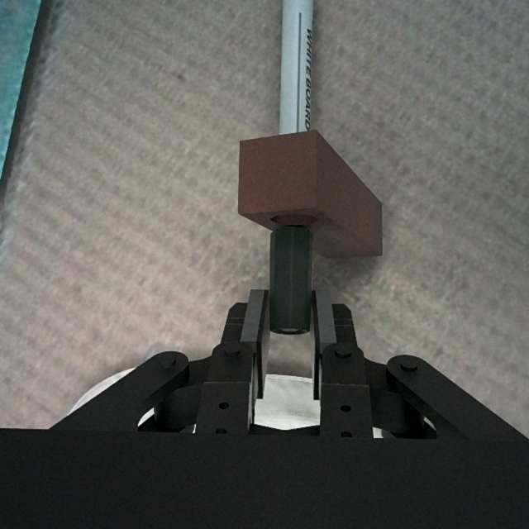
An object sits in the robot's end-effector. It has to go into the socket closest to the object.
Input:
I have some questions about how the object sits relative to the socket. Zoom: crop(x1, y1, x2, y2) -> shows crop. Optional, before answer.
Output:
crop(220, 180, 410, 370)
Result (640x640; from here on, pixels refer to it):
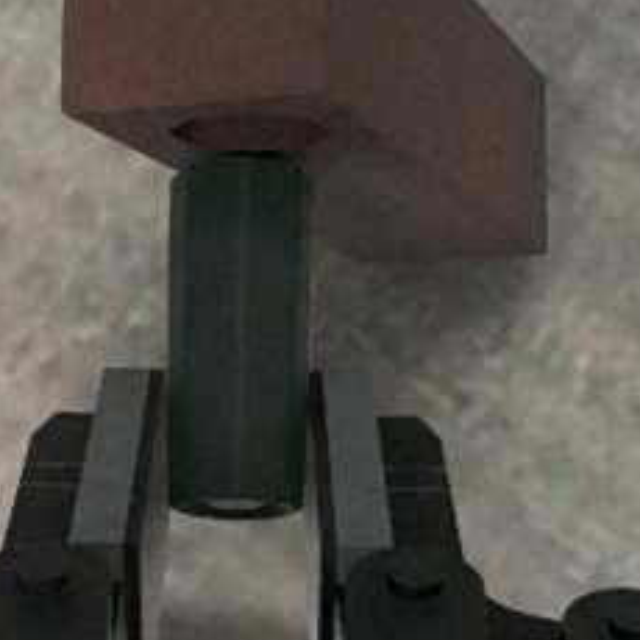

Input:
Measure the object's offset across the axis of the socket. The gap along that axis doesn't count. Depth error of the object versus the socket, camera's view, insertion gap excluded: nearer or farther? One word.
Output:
farther

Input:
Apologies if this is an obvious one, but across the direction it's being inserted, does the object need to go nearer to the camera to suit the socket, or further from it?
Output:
nearer

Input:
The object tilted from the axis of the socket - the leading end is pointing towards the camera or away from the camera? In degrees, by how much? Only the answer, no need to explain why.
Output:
away, 9 deg

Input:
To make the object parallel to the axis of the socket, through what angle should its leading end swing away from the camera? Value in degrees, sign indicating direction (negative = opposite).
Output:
-9
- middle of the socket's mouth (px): (251, 133)
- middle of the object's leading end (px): (242, 181)
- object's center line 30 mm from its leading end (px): (236, 447)
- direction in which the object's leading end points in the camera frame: [0.03, -0.95, 0.30]
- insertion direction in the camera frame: [0.02, -0.99, 0.15]
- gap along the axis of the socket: 0.25 cm
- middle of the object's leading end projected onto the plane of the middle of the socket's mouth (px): (242, 159)
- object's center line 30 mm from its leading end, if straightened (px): (239, 454)
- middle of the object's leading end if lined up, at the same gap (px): (250, 156)
